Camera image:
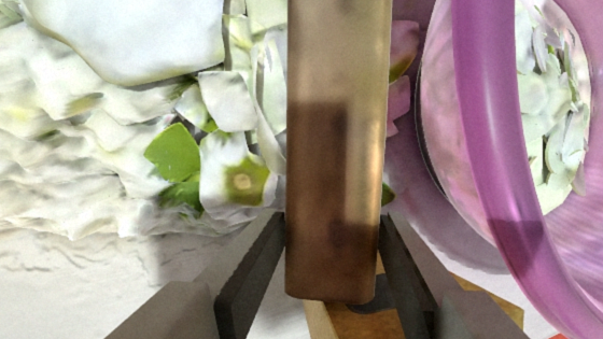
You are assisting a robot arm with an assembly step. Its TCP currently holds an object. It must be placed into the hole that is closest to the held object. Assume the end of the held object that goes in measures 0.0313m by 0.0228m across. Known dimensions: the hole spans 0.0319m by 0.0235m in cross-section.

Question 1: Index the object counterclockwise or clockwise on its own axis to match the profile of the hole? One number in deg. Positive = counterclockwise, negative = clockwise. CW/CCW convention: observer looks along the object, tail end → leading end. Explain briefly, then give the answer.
Across its leading end, its midline runs from [290, 284] to [372, 292]
Matched to the hole, that would run from [288, 291] to [369, 284]
So it's rolled about 22° clockwise
So: 22

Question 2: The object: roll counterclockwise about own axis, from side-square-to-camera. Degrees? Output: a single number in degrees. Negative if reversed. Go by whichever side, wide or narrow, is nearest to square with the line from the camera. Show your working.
Across its leading end, its midline runs from [290, 284] to [372, 292]
Square to the camera, that would run from [289, 286] to [372, 289]
So it's rolled about 7° clockwise
So: -7

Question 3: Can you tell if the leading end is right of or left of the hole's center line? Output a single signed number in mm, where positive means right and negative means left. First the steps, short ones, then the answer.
Leading end at [330, 288], hole at [386, 288]
Gap along the axis ≈ 1.8 mm
Pushed straight in, it lands at [331, 292]
Its miss has a component of 56.0 px left
Scale that way ≈ 2.71 px/mm
Offset = 56.0 / 2.71 = 20.7 mm
So: -20.7

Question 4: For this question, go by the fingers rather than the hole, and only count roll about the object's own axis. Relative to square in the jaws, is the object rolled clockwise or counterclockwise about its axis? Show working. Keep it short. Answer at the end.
Across its leading end, its midline runs from [290, 284] to [372, 292]
Square in the fingers, that would run from [289, 286] to [372, 289]
So it's rolled about 7° clockwise
So: clockwise

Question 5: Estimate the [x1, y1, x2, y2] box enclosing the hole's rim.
[337, 269, 446, 314]

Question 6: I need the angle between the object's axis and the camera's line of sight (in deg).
63

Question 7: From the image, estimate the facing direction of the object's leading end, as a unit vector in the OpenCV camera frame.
[-0.03, 0.99, 0.16]

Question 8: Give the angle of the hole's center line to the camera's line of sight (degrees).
63

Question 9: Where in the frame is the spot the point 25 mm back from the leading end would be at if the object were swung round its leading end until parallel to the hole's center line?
[324, 222]
